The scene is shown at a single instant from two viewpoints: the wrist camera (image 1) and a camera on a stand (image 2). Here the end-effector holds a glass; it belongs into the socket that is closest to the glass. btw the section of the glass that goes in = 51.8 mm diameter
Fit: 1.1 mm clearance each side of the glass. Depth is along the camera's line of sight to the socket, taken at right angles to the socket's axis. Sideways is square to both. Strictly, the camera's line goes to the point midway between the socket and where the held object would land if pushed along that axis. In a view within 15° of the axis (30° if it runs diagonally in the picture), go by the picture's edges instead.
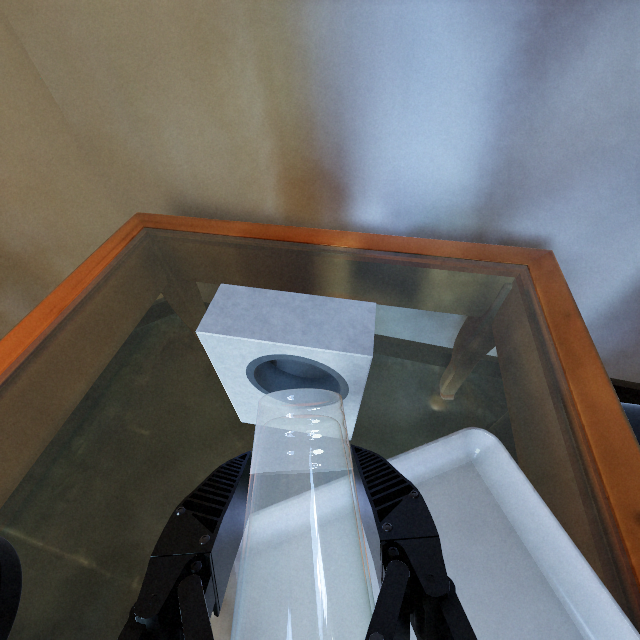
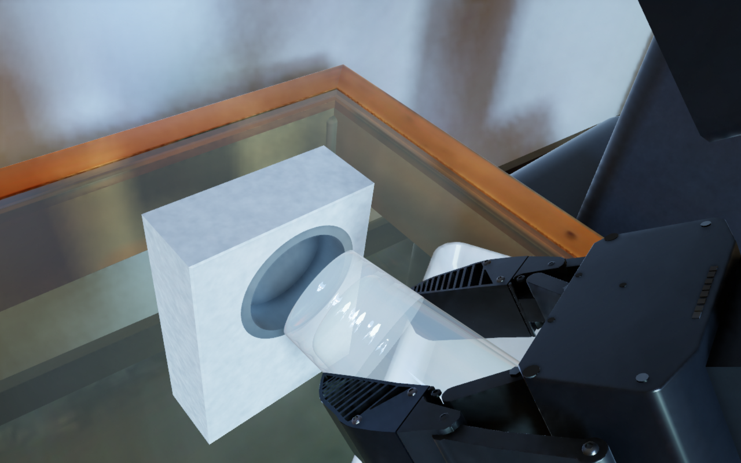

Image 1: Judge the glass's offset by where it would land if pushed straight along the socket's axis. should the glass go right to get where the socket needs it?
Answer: no
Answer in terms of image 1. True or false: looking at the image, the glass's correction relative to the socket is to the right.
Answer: False
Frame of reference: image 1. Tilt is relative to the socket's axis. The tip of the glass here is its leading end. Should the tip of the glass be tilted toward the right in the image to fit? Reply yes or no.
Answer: yes
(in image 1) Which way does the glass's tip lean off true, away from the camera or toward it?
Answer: Toward
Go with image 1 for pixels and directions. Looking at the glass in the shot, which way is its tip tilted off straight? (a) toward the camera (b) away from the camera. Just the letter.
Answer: a
